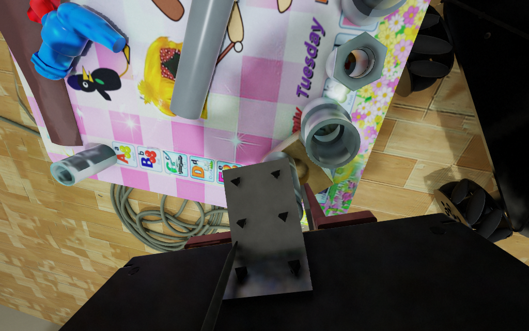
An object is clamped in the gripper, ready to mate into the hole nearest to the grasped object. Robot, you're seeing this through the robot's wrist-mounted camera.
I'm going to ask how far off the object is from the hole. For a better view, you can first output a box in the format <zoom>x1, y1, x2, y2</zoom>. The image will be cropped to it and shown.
<zoom>220, 100, 340, 220</zoom>
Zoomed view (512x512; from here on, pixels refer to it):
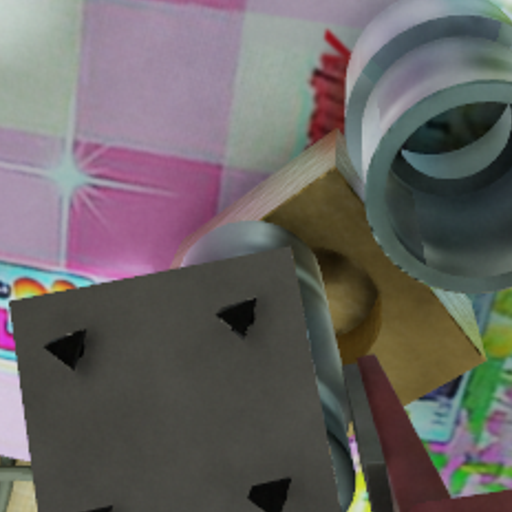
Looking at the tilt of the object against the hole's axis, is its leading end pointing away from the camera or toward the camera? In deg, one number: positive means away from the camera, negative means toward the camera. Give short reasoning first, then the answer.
If it were straight, the object would be seen about 26° from end-on
It's seen about 28° from end-on
Its back end leans 28 - 26 = 2° away from the camera, so its leading end points toward the camera
Answer: -2
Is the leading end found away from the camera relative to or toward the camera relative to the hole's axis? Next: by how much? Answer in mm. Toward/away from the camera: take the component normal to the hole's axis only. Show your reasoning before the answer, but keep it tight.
Leading end at (249,287), hole at (307,313)
Gap along the axis ≈ 3.1 mm
Pushed straight in, it lands at (250,281)
Its miss has a component of 22.1 px toward the camera
Scale that way ≈ 3.59 px/mm
Offset = 22.1 / 3.59 = 6.2 mm
Answer: Toward, 6.2 mm
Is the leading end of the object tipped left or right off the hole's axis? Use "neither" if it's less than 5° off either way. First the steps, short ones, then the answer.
Leading end at (249,287)
10 mm back along its center line: (250,307)
If it were straight, that would be at (244,305)
The difference has a component of 6.0 px right
At about 4.25 px/mm, that's 6.0 / 4.25 = 1.4 mm
Its back end leans asin(1.4 / 10) = 8° that way, so its leading end points left
Answer: Left
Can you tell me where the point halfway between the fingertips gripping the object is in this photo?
(261,420)
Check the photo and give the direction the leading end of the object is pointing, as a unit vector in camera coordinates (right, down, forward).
[0.03, -0.46, 0.89]
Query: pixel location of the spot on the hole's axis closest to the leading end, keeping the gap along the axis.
(307,319)
